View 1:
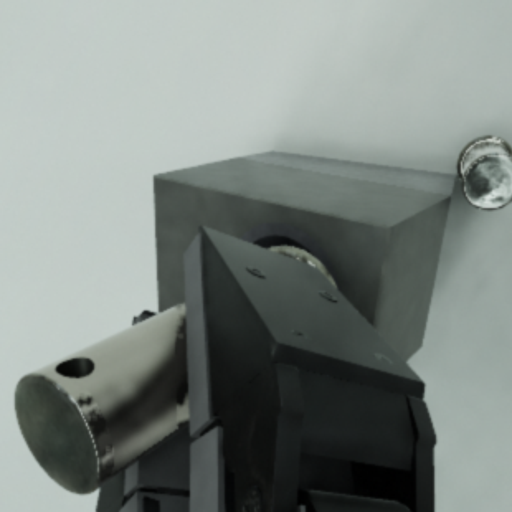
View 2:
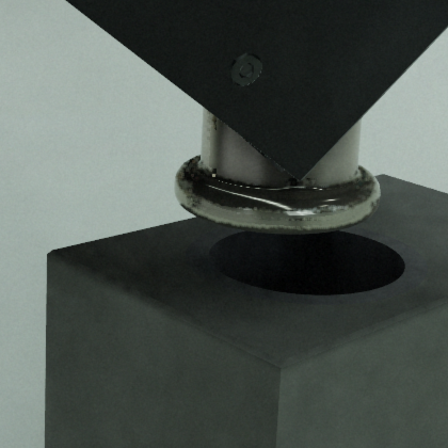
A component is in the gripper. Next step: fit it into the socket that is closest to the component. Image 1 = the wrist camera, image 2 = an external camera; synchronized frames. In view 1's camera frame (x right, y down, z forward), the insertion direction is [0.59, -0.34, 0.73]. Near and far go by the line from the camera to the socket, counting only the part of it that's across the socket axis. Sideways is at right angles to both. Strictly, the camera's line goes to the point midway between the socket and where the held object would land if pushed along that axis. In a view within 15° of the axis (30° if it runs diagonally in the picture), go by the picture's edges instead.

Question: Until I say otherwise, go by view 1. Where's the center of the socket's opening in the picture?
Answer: (281, 288)
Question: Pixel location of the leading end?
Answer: (293, 300)
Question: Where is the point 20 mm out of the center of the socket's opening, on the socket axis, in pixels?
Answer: (232, 314)
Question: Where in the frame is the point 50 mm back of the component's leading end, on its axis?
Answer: (128, 394)
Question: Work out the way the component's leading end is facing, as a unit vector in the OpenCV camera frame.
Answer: [0.60, -0.34, 0.73]
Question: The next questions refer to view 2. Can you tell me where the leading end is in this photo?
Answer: (277, 205)
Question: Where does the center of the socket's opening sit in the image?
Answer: (307, 257)
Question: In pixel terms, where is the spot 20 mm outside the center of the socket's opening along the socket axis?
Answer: (317, 116)
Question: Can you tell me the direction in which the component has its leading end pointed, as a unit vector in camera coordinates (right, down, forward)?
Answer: [-0.08, 0.97, 0.23]
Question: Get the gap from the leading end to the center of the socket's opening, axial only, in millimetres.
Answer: 10.2 mm
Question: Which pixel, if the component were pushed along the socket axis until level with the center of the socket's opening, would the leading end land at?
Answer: (272, 280)
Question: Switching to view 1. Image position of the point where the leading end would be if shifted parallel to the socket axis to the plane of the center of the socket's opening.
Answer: (316, 287)
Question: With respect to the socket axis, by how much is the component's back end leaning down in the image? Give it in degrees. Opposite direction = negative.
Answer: 0
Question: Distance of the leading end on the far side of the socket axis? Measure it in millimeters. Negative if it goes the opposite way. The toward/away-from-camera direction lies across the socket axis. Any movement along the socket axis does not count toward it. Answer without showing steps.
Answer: -9.6
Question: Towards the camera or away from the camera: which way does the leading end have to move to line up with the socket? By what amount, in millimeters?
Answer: away, 9.6 mm
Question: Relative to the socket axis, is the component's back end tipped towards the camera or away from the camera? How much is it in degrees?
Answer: 0°
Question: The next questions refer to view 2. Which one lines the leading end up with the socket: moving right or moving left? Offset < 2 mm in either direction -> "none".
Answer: right
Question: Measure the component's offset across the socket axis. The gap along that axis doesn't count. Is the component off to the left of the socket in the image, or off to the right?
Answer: It's off to the left.
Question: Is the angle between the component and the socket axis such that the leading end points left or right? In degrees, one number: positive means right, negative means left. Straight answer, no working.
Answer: 0
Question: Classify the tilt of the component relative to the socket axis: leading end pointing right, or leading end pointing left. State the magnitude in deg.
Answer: 0°
